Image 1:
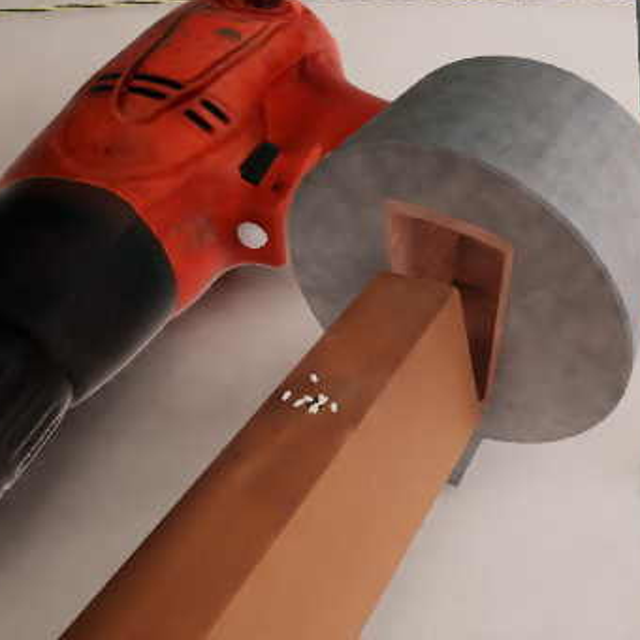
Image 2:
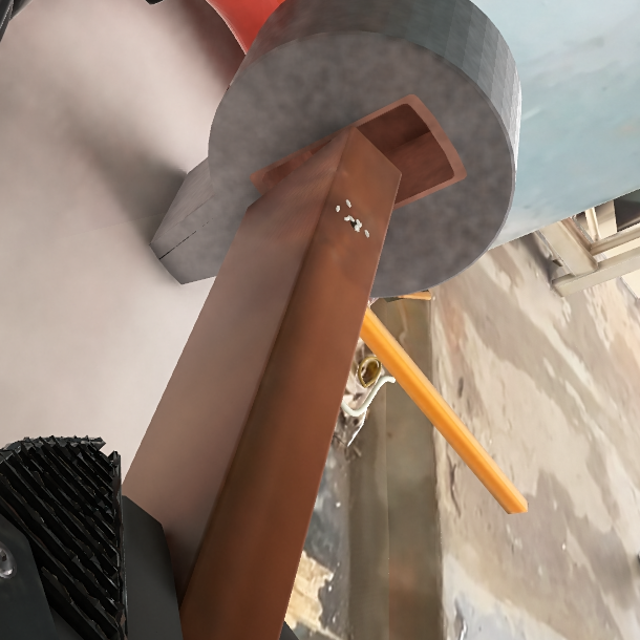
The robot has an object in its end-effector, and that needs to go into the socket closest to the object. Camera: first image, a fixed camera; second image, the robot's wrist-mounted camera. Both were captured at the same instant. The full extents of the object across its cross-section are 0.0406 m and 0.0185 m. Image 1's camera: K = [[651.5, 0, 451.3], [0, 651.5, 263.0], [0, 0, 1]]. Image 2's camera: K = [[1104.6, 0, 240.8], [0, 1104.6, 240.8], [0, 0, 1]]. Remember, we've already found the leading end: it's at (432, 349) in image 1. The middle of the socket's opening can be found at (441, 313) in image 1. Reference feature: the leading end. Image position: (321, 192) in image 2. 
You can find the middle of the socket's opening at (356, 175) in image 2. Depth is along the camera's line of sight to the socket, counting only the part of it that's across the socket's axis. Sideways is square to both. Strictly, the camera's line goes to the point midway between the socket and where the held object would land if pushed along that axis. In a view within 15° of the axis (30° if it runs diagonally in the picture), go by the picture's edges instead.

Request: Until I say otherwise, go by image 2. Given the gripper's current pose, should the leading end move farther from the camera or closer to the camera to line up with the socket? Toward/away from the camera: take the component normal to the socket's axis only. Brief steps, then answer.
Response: Image 2: leading end at (321, 192), socket at (356, 175)
Image 1: leading end at (432, 349), socket at (441, 313)
Let g be the gap along the axis, d the offset away from image 2's camera, and s the offset to the right in image 2
s ≈ -7.1 mm
In image 2 it looks 6.6 mm out along the axis: 0.53 g + 0.85 d + 0.02 s = 6.6
In image 1 it looks 7.4 mm out along the axis: 0.78 g + 0.28 d - 0.56 s = 7.4
Solving: g = 2.0 mm, d = 6.7 mm
Answer: closer
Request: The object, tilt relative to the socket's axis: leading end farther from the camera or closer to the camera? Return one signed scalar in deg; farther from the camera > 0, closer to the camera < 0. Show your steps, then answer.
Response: If it were straight, the object would be seen about 34° from end-on
It's seen about 34° from end-on
Its rear end leans 34 - 34 = 0°
Answer: 0
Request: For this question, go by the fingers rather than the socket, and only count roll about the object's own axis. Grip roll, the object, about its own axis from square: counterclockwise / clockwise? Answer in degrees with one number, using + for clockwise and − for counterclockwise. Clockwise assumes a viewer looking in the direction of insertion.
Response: 1
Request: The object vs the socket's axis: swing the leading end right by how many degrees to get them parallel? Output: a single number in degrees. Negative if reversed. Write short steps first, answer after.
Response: Leading end at (321, 192)
50 mm back along its center line: (278, 313)
If it were straight, that would be at (281, 312)
The difference has a component of 2.6 px left
At about 4.55 px/mm, that's 2.6 / 4.55 = 0.6 mm
Its rear end leans asin(0.6 / 50) = 1° that way, so its leading end points right
Answer: -1
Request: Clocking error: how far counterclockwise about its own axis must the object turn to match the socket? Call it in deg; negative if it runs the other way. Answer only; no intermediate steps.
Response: -12
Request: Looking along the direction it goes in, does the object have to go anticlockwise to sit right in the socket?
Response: No
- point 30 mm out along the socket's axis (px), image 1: (363, 422)
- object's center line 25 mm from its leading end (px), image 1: (370, 440)
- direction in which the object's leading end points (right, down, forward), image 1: [0.45, -0.59, 0.67]
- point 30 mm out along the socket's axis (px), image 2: (336, 242)
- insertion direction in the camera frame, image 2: [0.24, -0.56, 0.79]
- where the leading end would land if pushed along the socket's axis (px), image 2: (323, 188)
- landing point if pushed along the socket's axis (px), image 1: (436, 343)
